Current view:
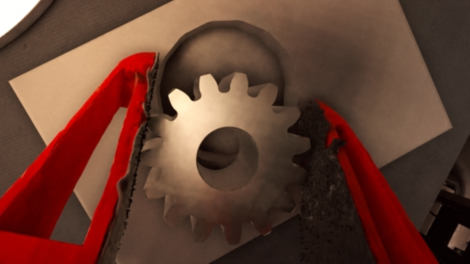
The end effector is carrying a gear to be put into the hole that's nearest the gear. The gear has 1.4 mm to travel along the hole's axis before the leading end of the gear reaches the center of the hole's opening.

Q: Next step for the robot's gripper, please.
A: Swing the gear's tail end 3 deg down in the image, pivoting on its leading end. Move the gear 4 mm right and 17 mm up in the image. Then push it straight in.

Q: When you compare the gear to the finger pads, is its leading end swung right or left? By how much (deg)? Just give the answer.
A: Right, 1 deg

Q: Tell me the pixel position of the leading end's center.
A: x=215, y=145

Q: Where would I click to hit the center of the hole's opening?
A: x=229, y=92

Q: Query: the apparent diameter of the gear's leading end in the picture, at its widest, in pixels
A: 136 px

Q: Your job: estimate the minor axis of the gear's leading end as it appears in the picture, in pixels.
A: 133 px

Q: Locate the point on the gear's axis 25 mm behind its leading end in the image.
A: x=228, y=158

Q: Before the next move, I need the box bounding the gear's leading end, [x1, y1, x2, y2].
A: [146, 78, 280, 213]

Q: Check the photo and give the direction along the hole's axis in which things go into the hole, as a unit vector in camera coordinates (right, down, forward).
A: [-0.12, -0.07, 0.99]

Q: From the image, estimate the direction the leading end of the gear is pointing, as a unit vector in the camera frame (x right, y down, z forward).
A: [-0.15, -0.02, 0.99]

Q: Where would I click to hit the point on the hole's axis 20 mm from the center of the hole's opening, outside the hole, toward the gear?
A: x=239, y=94

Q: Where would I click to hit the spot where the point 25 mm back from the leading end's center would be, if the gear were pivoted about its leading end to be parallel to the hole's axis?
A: x=225, y=164

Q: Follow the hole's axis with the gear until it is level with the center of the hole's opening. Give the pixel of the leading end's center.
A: x=215, y=145
